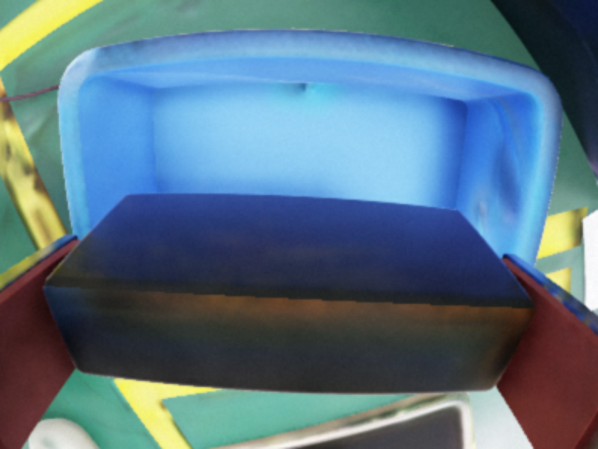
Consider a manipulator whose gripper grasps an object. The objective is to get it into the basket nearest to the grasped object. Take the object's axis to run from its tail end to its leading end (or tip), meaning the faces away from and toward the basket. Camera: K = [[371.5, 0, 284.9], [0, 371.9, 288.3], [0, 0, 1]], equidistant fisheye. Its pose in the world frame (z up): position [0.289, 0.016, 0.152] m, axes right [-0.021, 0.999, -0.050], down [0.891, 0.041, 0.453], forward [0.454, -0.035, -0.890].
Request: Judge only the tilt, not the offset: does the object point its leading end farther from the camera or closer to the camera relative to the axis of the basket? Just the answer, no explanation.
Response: closer
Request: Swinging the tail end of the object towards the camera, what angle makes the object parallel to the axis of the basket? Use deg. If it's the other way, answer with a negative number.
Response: 9
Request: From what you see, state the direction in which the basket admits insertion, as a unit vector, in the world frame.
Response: [0.00, 0.00, -1.00]
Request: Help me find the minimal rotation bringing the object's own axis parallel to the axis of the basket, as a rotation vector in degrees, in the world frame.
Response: [1, -9, 0]
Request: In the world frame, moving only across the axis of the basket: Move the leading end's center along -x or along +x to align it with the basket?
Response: -x
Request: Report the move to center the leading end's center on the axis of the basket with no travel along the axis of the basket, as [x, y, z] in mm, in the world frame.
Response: [-3.7, 4.5, 0.0]
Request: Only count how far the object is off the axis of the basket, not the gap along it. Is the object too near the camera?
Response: No
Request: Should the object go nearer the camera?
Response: Yes
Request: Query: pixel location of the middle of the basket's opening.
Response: x=309, y=216
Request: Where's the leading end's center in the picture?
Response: x=291, y=235
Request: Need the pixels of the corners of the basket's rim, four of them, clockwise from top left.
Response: x=72, y=73, x=550, y=93, x=493, y=350, x=109, y=334
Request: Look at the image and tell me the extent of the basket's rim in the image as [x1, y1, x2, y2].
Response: [72, 73, 550, 350]
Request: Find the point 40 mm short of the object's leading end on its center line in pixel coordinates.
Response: x=288, y=344
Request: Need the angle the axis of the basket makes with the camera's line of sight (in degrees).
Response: 16°
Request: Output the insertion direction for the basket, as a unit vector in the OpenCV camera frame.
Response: [0.05, -0.45, 0.89]
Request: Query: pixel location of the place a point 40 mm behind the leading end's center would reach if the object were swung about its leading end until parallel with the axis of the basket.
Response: x=283, y=315
